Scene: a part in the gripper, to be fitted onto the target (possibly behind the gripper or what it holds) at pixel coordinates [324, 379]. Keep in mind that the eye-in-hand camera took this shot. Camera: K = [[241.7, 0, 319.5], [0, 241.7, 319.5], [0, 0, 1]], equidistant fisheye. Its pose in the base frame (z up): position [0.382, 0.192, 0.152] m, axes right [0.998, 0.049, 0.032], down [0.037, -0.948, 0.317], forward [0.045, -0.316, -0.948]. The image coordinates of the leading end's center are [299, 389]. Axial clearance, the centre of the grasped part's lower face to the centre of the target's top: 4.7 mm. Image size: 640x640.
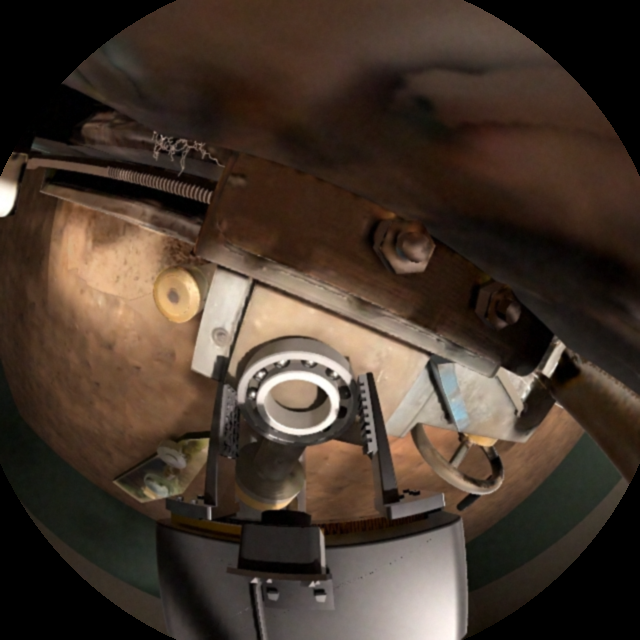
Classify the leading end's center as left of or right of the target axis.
left
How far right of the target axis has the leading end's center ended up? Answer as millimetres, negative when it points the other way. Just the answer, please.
-15.7
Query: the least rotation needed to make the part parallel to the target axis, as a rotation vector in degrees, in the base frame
[-1, 0, 0]
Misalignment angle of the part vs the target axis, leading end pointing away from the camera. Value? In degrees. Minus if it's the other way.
-1
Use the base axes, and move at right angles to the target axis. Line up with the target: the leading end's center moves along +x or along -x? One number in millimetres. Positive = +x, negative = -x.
15.5
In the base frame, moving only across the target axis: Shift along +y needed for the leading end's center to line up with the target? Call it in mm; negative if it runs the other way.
4.6
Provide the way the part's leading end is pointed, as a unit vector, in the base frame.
[0.00, 0.02, -1.00]
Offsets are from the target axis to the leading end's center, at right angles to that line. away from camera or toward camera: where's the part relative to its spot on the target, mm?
away from camera, 4.0 mm
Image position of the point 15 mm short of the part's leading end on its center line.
[297, 404]
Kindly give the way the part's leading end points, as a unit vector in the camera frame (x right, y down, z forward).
[-0.03, -0.34, 0.94]
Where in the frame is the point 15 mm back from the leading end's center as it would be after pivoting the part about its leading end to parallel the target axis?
[298, 404]
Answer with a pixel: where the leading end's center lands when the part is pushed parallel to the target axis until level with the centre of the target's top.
[299, 385]
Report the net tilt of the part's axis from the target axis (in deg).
1°
